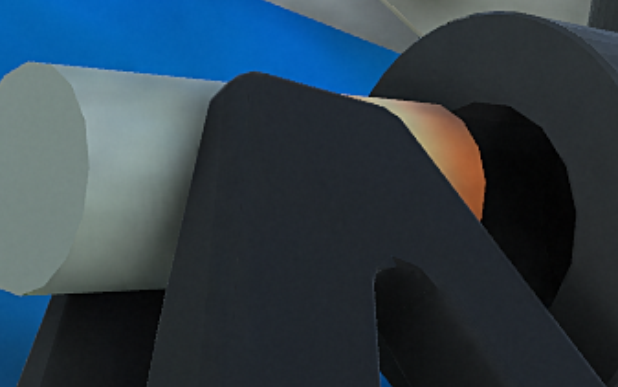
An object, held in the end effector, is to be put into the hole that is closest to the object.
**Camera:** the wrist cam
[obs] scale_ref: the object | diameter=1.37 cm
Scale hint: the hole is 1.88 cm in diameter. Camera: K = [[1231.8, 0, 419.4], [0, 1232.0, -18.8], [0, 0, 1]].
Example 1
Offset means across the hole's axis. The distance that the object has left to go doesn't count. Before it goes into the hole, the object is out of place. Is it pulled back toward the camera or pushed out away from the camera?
Pushed out
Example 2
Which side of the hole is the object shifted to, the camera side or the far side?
The far side, 3.5 mm.
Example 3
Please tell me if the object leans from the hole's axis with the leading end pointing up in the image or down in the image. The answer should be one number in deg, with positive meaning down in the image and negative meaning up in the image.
0
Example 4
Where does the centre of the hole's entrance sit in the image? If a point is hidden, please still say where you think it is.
(479, 219)
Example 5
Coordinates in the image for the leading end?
(418, 187)
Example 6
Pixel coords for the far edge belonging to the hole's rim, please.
(393, 216)
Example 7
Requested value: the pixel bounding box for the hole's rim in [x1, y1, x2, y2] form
[395, 103, 574, 339]
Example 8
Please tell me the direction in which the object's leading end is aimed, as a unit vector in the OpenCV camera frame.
[0.67, 0.14, 0.73]
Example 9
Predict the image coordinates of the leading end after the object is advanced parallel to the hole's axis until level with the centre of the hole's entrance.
(447, 188)
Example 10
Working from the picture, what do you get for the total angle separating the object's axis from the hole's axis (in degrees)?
0°
